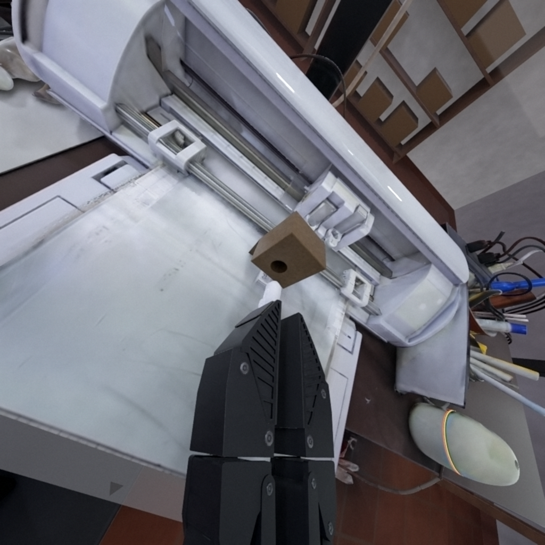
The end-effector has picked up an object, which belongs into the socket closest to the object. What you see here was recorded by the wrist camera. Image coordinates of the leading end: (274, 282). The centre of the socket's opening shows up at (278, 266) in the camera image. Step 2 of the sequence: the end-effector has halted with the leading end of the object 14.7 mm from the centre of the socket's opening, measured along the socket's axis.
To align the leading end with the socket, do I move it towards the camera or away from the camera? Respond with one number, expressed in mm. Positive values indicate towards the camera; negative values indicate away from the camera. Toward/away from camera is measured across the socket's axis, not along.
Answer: +6.3
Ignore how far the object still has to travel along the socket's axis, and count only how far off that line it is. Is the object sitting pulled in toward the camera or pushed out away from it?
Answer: Pushed out away from the camera, 6.3 mm.
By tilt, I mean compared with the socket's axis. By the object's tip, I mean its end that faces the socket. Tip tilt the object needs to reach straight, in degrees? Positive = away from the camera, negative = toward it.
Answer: +8°
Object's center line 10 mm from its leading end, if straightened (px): (272, 291)
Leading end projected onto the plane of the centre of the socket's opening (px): (277, 271)
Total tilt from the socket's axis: 8°
